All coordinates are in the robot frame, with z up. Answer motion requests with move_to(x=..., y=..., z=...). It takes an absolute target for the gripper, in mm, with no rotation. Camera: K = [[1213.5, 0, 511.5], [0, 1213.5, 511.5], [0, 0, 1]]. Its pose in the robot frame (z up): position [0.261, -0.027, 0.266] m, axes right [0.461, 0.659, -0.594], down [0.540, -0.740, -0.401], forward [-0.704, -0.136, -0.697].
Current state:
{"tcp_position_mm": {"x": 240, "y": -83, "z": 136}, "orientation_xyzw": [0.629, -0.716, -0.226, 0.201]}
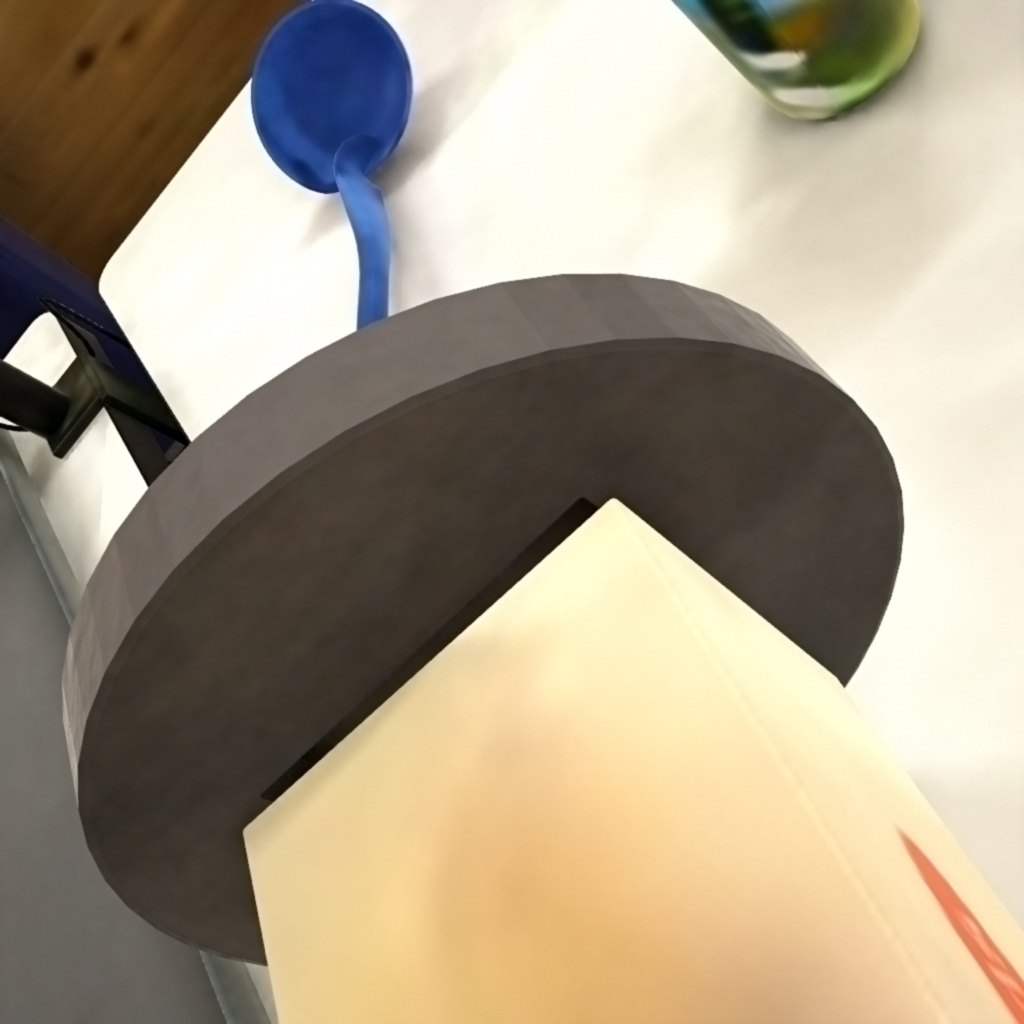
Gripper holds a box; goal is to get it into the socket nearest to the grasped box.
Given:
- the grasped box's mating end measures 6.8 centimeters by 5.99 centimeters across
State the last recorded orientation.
[0.629, -0.716, -0.226, 0.201]
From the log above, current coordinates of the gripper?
{"x": 240, "y": -83, "z": 136}
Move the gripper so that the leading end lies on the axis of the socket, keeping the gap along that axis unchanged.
move_to(x=239, y=-90, z=120)
